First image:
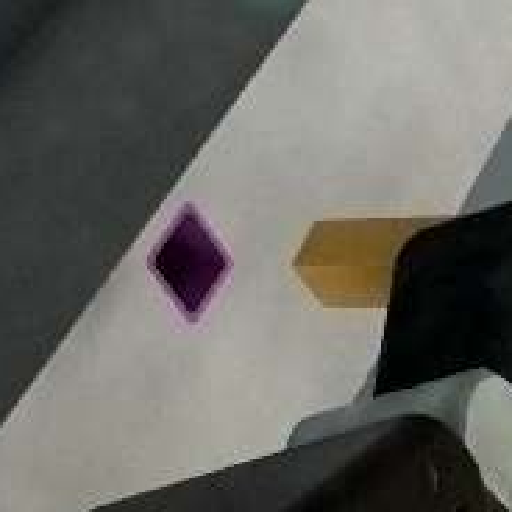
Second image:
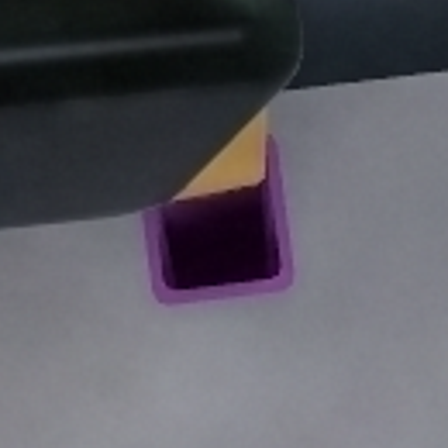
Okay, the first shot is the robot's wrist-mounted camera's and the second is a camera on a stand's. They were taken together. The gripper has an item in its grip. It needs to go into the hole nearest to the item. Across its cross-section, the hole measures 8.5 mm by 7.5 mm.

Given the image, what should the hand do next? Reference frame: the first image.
Roll the item 5° clockwise, as seen from its tail end. Then push it straight in.
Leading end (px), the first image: [321, 263]
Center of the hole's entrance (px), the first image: [190, 262]
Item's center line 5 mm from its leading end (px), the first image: [358, 263]
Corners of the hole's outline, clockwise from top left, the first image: [188, 208], [227, 263], [192, 316], [151, 261]
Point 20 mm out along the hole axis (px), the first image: [325, 262]
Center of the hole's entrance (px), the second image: [215, 218]
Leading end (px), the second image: [200, 130]
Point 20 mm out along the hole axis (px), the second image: [204, 128]
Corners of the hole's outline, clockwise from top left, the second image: [147, 159], [265, 145], [282, 277], [164, 292]
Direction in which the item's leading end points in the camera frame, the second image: [-0.04, 0.04, 1.00]
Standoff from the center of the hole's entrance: 19.6 mm
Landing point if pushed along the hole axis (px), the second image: [210, 218]
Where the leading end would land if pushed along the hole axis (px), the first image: [189, 263]
